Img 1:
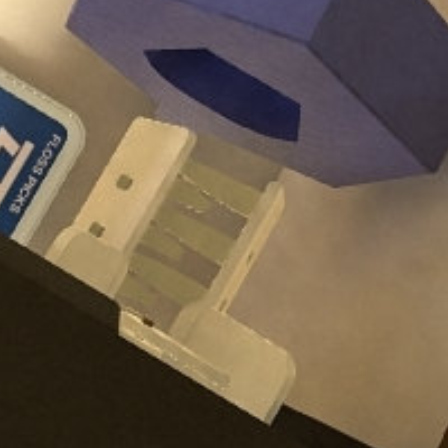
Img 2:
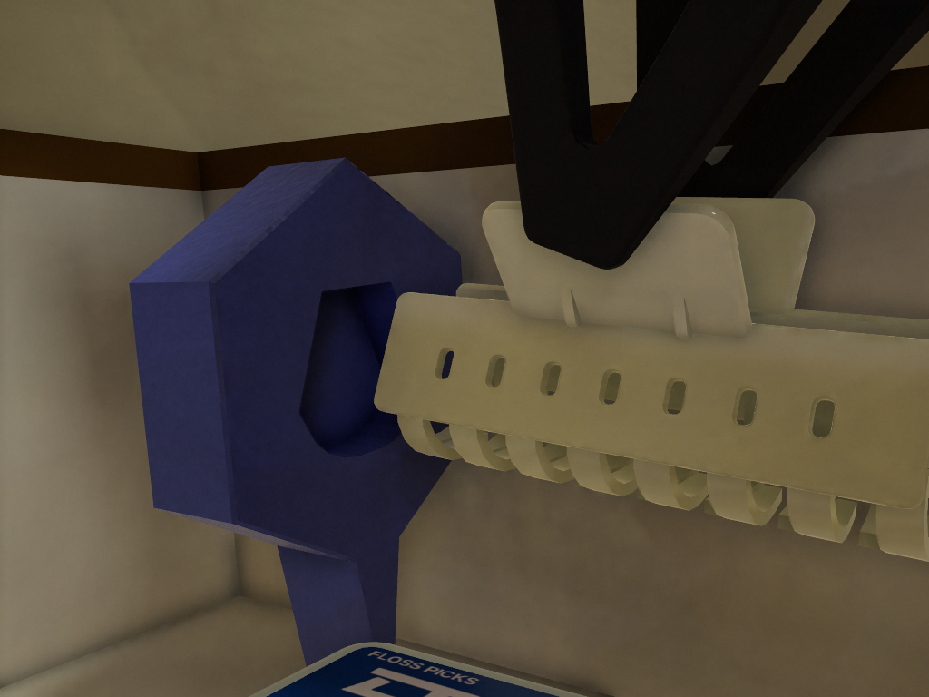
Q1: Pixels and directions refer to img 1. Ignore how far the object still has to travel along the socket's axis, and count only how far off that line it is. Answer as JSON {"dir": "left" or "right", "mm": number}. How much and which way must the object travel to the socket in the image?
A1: {"dir": "left", "mm": 4}
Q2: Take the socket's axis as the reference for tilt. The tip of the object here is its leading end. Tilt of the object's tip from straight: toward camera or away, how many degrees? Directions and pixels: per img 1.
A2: Toward, 4.2°
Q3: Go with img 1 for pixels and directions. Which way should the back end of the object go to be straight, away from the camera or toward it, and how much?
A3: Toward the camera, 4.2 degrees.
